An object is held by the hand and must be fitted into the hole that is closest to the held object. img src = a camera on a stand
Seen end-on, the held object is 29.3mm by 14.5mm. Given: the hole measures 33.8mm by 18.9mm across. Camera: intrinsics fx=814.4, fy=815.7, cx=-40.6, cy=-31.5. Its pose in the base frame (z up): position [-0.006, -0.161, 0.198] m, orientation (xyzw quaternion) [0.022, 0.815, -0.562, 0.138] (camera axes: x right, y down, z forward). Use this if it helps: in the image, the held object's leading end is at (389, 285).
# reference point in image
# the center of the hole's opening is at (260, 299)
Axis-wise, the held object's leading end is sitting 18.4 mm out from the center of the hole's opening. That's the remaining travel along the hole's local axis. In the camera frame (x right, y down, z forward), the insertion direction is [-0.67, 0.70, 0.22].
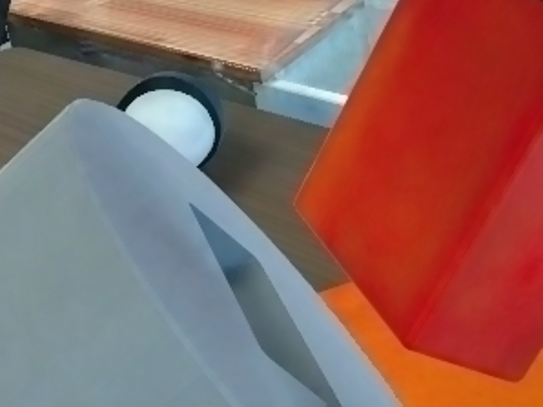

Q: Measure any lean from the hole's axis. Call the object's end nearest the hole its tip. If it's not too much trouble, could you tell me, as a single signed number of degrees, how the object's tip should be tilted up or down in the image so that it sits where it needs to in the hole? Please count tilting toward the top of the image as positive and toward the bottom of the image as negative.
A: +18°
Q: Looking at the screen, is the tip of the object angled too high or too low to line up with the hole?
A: Too low
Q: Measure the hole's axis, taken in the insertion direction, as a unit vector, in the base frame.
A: [0.83, 0.13, -0.55]
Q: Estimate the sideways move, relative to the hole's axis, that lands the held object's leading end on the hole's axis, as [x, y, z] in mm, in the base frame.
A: [-1.5, -20.5, -7.3]
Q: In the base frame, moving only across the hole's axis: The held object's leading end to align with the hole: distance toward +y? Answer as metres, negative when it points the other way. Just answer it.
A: -0.020
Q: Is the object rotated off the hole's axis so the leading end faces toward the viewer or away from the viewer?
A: away
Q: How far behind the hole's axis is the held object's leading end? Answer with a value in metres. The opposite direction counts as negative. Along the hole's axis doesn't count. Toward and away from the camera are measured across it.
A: -0.020
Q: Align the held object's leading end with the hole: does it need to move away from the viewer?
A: yes
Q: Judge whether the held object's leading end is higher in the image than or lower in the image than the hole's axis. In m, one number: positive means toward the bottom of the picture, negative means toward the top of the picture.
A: 0.008
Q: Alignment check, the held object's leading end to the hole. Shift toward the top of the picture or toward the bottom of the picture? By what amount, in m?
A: 0.008 m up
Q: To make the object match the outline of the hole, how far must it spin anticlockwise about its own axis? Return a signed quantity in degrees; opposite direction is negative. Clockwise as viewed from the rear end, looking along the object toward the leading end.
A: 3
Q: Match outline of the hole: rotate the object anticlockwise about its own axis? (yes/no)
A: yes
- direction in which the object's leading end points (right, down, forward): [-0.34, 0.91, 0.23]
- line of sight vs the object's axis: 70°
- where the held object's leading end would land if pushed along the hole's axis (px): (275, 374)
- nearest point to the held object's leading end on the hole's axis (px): (353, 223)
